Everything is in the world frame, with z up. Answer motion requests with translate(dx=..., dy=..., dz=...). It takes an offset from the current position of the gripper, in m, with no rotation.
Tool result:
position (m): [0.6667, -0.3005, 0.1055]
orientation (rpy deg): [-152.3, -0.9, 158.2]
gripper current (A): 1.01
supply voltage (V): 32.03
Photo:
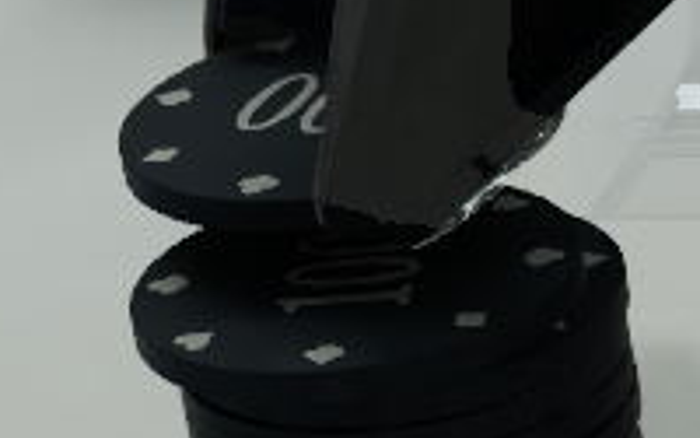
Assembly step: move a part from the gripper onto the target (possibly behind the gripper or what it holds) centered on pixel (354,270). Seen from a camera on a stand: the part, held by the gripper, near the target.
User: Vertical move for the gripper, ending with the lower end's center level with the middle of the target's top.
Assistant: translate(dx=0.0000, dy=0.0000, dz=-0.0073)
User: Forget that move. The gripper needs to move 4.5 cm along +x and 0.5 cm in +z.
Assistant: translate(dx=0.0450, dy=0.0000, dz=0.0050)
